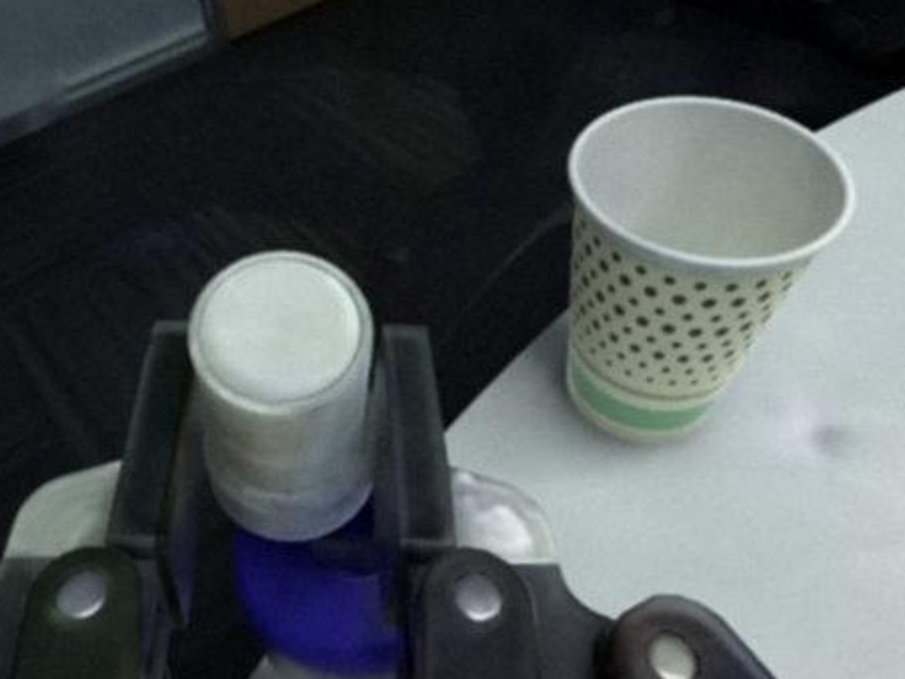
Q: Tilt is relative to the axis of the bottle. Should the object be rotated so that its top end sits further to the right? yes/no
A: no
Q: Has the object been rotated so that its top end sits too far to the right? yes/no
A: yes
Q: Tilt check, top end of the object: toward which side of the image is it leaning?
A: Right
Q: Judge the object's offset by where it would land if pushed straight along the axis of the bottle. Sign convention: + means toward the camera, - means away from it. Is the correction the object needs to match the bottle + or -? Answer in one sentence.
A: The correction is +.
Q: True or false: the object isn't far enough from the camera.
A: False
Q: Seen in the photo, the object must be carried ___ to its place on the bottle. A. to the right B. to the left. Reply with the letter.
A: A
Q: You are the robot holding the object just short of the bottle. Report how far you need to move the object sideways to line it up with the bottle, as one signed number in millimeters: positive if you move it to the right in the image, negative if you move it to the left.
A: +8.1 mm
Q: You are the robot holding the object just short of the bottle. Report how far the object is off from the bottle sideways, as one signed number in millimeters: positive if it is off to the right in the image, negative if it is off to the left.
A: -8.1 mm
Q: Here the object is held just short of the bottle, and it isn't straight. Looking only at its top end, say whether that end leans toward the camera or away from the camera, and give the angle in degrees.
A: Toward the camera, 16°
